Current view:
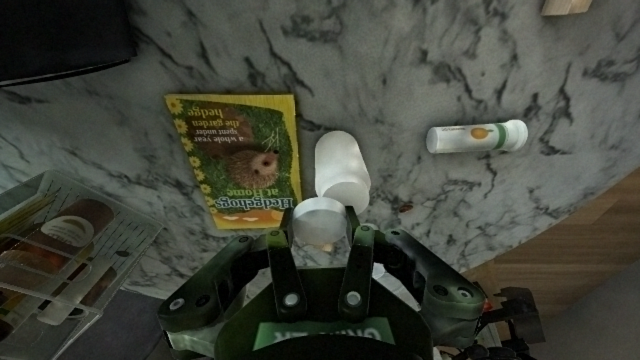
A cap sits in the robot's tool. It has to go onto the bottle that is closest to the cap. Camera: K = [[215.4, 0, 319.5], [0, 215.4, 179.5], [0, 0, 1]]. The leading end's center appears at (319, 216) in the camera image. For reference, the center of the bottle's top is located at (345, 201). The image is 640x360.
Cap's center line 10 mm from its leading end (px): (320, 225)
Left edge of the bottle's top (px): (321, 203)
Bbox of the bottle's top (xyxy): [321, 181, 369, 218]
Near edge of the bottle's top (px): (344, 181)
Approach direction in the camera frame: [-0.02, -0.58, 0.82]
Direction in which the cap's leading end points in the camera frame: [-0.03, -0.63, 0.77]
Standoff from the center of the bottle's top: 5.0 mm
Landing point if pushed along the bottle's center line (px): (319, 212)
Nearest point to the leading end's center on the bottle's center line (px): (346, 205)

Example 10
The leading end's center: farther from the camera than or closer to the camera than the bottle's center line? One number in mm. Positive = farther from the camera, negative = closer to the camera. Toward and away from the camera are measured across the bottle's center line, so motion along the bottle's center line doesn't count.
10.6

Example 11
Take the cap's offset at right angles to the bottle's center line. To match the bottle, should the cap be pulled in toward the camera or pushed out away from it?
Pulled in

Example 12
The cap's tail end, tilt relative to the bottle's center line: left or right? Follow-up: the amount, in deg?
0°

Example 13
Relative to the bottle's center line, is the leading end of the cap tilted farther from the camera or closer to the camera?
Closer

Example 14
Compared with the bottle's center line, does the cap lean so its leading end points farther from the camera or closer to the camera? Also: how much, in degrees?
Closer, 4°
